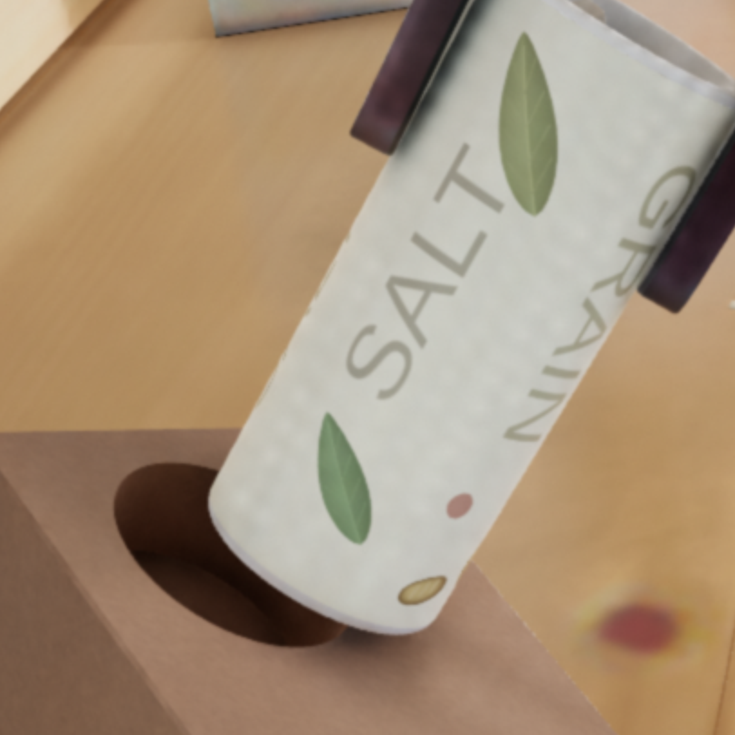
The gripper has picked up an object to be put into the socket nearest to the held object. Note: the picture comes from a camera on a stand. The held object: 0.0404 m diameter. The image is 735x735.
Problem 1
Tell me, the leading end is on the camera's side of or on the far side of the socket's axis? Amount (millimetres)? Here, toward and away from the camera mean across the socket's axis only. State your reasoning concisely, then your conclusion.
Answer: Leading end at (318,562), socket at (236,552)
Gap along the axis ≈ 3.2 mm
Pushed straight in, it lands at (309,577)
Its miss has a component of 17.8 px away from the camera
Scale that way ≈ 3.35 px/mm
Offset = 17.8 / 3.35 = 5.3 mm
=> far side, 5.3 mm

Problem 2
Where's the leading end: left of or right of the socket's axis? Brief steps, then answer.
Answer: Leading end at (318,562), socket at (236,552)
Gap along the axis ≈ 3.2 mm
Pushed straight in, it lands at (309,577)
Its miss has a component of 75.1 px right
Scale that way ≈ 6.42 px/mm
Offset = 75.1 / 6.42 = 11.7 mm
=> right

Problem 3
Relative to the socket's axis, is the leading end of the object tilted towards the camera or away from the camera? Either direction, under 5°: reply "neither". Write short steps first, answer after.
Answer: Leading end at (318,562)
50 mm back along its center line: (478,284)
If it were straight, that would be at (479,306)
The difference has a component of 22.5 px away from the camera
At about 2.75 px/mm, that's 22.5 / 2.75 = 8.2 mm
Its back end leans asin(8.2 / 50) = 9° that way, so its leading end points towards the camera
=> towards
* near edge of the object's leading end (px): (294,604)
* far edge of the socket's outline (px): (273,496)
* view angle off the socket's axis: 58°
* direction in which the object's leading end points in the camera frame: [-0.47, 0.76, 0.45]
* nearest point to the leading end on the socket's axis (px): (245,537)
